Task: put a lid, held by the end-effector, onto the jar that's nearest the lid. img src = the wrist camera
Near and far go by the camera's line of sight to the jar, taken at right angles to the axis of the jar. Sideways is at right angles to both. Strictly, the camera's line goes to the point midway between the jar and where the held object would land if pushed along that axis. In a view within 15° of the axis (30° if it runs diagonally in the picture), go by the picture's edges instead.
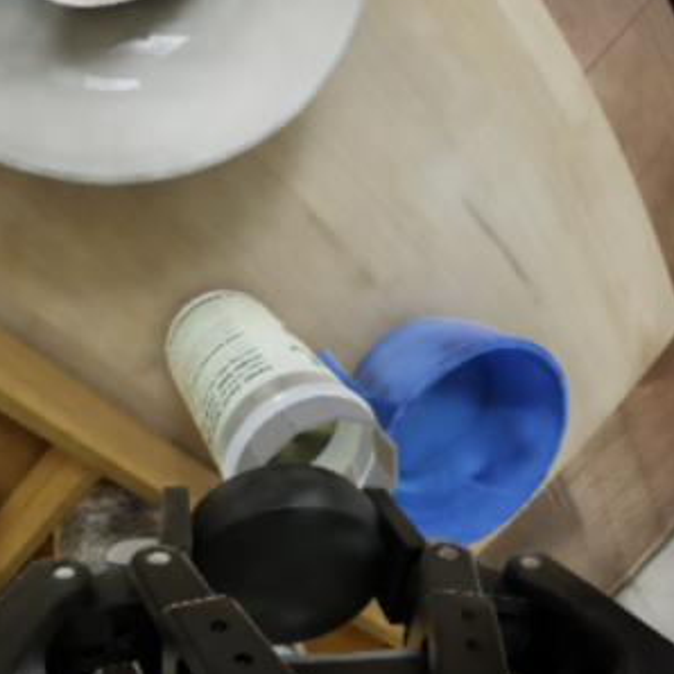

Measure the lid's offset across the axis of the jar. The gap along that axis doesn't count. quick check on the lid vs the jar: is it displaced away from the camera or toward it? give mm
away from the camera, 1.3 mm
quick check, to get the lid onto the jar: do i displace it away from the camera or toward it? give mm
toward the camera, 1.3 mm
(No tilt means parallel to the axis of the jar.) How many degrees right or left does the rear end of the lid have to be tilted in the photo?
12° right.
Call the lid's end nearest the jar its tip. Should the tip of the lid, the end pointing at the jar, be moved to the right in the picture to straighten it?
No
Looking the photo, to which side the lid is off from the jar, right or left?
Left
